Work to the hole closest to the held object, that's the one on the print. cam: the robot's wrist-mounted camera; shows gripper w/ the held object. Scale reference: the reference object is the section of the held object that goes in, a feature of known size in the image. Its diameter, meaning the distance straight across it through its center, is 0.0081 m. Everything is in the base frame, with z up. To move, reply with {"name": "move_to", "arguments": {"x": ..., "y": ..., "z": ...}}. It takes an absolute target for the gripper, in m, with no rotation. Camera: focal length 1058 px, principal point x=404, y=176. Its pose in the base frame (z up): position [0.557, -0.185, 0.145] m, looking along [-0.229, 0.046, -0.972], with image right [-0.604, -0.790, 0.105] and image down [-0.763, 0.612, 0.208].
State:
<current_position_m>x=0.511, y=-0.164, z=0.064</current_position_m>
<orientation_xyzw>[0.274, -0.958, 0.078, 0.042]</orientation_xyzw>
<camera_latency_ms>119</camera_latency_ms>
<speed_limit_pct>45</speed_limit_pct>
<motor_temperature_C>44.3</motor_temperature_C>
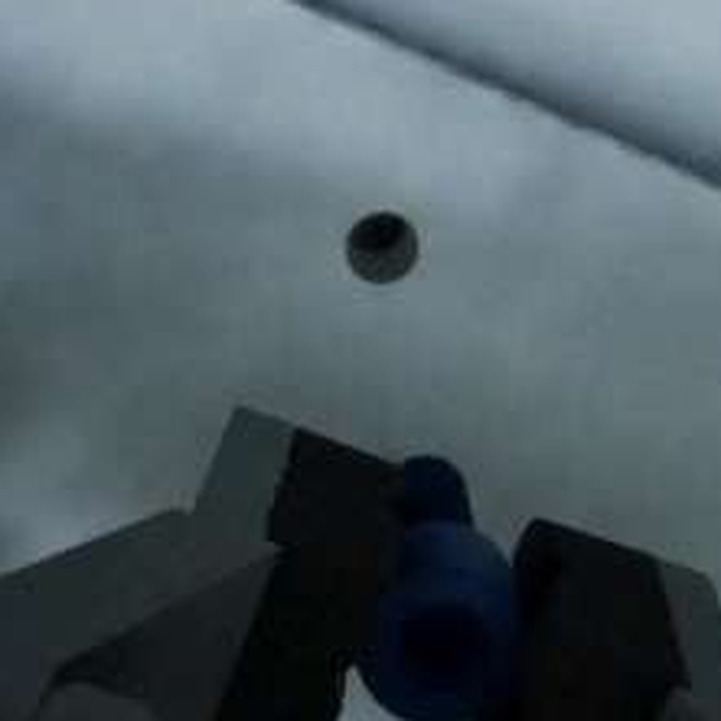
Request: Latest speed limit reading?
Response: 45%
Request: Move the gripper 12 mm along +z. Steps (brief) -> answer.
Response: Now at x=0.511, y=-0.164, z=0.064
Move by x=0.000, y=0.000, z=0.012
x: 0.511 + 0.000 = 0.511
y: -0.164 + 0.000 = -0.164
z: 0.064 + 0.012 = 0.076
Answer: {"name": "move_to", "arguments": {"x": 0.511, "y": -0.164, "z": 0.076}}
